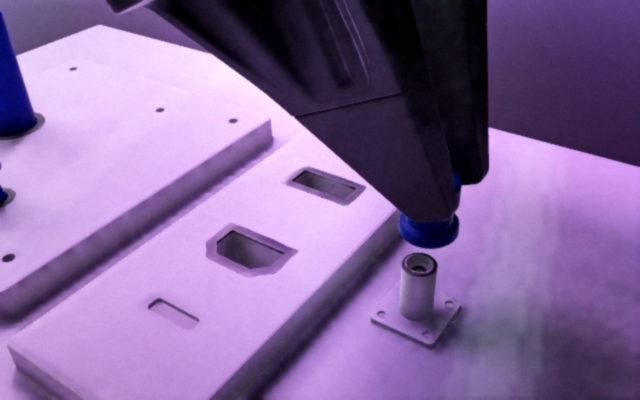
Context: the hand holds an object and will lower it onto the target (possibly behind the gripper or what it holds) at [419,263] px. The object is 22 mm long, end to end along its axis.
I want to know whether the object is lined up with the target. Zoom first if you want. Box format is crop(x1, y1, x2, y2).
crop(360, 190, 480, 310)
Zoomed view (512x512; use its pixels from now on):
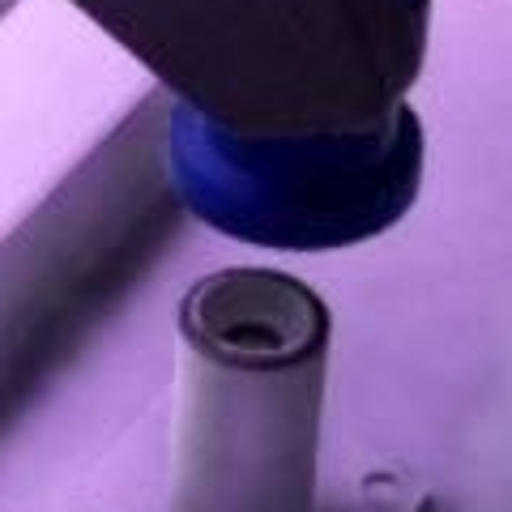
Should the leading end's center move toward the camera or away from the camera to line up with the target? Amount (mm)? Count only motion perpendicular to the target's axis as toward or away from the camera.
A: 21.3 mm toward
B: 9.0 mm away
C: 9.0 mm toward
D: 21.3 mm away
C
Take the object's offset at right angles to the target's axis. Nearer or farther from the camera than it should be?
farther
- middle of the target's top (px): [254, 312]
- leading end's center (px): [291, 174]
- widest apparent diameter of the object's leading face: 256 px
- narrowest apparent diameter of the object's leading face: 161 px
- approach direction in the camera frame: [0.03, 0.82, 0.57]
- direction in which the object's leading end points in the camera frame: [0.04, 0.80, 0.59]
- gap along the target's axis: 2.8 mm
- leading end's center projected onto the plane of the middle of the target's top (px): [288, 213]
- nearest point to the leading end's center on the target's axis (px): [257, 272]
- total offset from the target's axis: 9.1 mm
